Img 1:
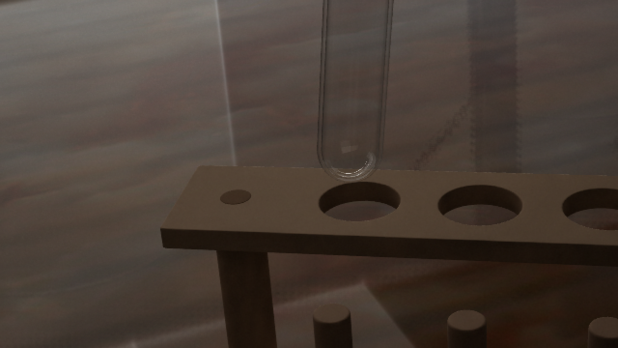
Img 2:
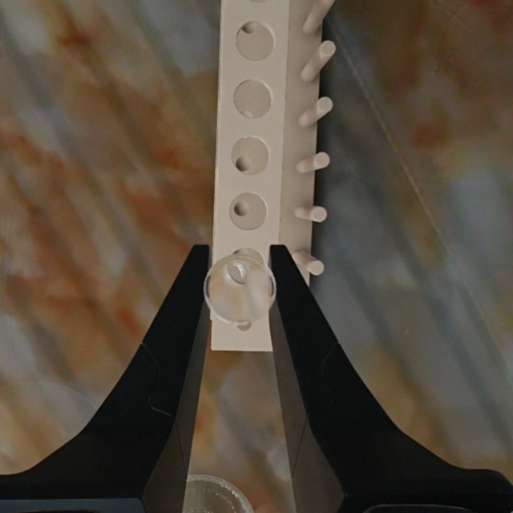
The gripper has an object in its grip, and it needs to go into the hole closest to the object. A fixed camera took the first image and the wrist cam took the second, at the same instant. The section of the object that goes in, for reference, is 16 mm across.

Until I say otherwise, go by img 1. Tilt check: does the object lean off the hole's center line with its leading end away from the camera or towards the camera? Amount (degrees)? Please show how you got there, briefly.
If it were straight, the object would be seen about 63° from end-on
It's seen about 64° from end-on
Its rear end leans 64 - 63 = 1° away from the camera, so its leading end points towards the camera
Final answer: Towards, 1 degree
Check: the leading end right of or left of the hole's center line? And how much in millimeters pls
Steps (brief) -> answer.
Leading end at (348, 179), hole at (359, 200)
Gap along the axis ≈ 2.8 mm
Pushed straight in, it lands at (349, 189)
Its miss has a component of 9.8 px left
Scale that way ≈ 4.12 px/mm
Offset = 9.8 / 4.12 = 2.4 mm
Final answer: Left, 2.4 mm
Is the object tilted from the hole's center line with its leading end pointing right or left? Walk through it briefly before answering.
Leading end at (348, 179)
30 mm back along its center line: (354, 63)
If it were straight, that would be at (340, 65)
The difference has a component of 14.0 px right
At about 4.29 px/mm, that's 14.0 / 4.29 = 3.3 mm
Its rear end leans asin(3.3 / 30) = 6° that way, so its leading end points left
Final answer: Left
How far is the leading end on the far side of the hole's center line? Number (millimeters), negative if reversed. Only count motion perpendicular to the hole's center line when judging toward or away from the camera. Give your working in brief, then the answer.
Leading end at (348, 179), hole at (359, 200)
Gap along the axis ≈ 2.8 mm
Pushed straight in, it lands at (349, 189)
Its miss has a component of 11.7 px away from the camera
Scale that way ≈ 1.93 px/mm
Offset = 11.7 / 1.93 = 6.1 mm
Final answer: +6.1
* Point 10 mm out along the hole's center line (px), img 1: (357, 163)
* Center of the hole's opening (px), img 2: (246, 266)
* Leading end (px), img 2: (236, 273)
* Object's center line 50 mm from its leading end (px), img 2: (236, 275)
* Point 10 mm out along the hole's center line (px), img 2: (247, 268)
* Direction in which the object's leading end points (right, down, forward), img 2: [-0.04, 0.01, 1.00]
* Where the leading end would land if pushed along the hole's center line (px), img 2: (235, 272)
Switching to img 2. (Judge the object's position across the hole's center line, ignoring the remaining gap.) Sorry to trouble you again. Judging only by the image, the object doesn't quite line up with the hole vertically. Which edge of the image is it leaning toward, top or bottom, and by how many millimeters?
Bottom, 3.3 mm
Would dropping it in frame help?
No
